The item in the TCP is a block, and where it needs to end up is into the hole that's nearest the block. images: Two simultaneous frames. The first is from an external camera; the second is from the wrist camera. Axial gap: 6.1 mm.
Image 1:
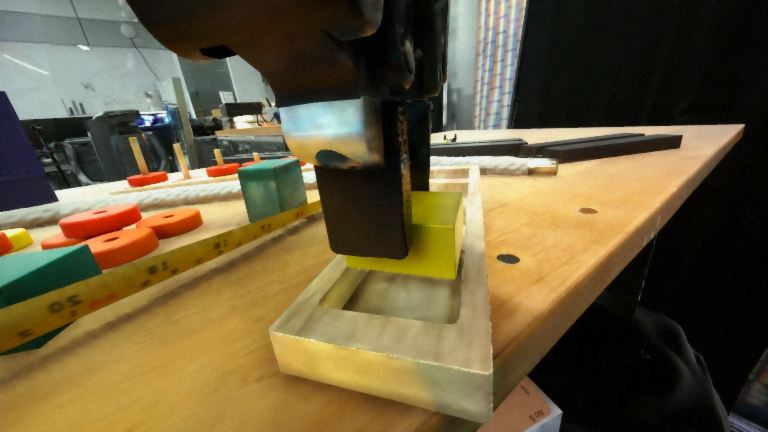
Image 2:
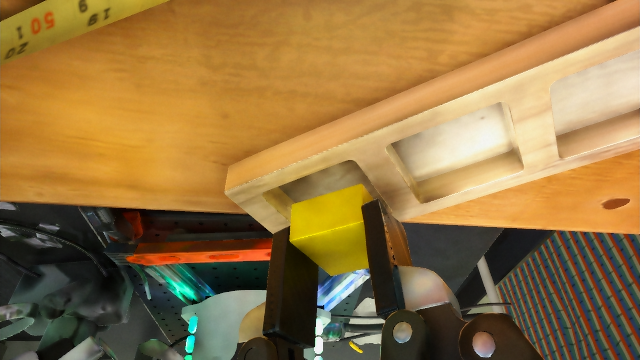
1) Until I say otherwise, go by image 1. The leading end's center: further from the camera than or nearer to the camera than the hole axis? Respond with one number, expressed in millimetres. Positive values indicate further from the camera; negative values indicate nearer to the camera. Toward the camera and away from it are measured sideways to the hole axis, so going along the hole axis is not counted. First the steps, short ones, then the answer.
Image 1: leading end at (409, 249), hole at (399, 274)
Image 2: leading end at (344, 215), hole at (328, 203)
Let g be the gap along the axis, d the offset away from image 1's camera, and s the offset to the right in image 1
s ≈ 3.6 mm
In image 1 it looks 7.6 mm out along the axis: 0.85 g + 0.53 d - 0.01 s = 7.6
In image 2 it looks 4.6 mm out along the axis: 0.81 g - 0.39 d + 0.43 s = 4.6
Solving: g = 6.0 mm, d = 4.7 mm
=> 4.7
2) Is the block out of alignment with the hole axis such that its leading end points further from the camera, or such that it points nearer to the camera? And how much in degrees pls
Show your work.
If it were straight, the block would be seen about 63° from end-on
It's seen about 61° from end-on
Its tail end leans 63 - 61 = 2° nearer to the camera, so its leading end points further from the camera
=> Further, 2 degrees
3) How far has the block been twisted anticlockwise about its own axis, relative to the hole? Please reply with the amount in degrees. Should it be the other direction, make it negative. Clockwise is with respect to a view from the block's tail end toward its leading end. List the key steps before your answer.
Across its leading end, its midline runs from (364, 245) to (460, 254)
Matched to the hole, that would run from (363, 246) to (460, 253)
So it's rolled about 1° clockwise
=> -1
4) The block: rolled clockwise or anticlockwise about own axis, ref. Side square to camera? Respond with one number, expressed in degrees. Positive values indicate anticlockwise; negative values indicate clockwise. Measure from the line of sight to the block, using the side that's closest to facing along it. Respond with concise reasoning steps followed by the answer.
Across its leading end, its midline runs from (364, 245) to (460, 254)
Square to the camera, that would run from (360, 252) to (459, 247)
So it's rolled about 16° clockwise
=> -16
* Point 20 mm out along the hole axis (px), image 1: (395, 215)
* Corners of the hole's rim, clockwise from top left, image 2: (258, 193), (353, 158), (393, 213), (310, 238)
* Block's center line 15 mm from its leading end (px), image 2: (346, 250)
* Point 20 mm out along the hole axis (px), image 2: (330, 248)
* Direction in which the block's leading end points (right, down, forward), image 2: [0.00, -0.79, 0.61]
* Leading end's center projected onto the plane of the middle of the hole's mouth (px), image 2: (343, 202)
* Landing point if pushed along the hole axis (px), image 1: (410, 266)
